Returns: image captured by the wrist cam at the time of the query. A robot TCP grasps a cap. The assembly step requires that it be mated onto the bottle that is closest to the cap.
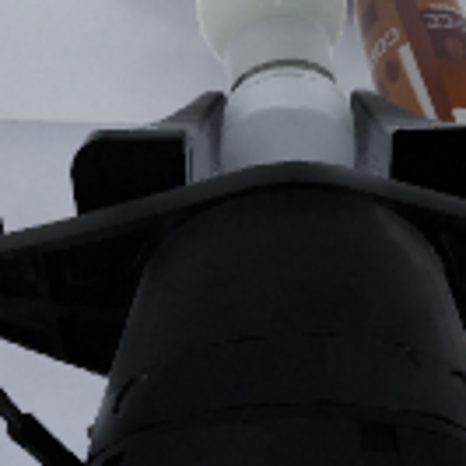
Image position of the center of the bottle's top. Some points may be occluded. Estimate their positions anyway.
[284, 97]

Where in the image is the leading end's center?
[287, 122]

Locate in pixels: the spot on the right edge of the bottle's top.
[339, 89]

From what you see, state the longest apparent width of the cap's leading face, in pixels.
129 px

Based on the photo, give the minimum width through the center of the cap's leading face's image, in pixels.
104 px

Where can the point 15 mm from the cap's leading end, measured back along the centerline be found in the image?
[288, 154]

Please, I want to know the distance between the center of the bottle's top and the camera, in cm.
19.1 cm

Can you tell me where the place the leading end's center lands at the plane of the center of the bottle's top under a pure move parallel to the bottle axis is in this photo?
[285, 104]

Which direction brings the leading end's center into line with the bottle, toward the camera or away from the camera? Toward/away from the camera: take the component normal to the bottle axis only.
Toward

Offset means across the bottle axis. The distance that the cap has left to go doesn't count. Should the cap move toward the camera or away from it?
toward

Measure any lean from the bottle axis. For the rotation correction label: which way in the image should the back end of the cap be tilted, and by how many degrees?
Right, 4°

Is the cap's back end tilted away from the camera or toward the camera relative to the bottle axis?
Toward
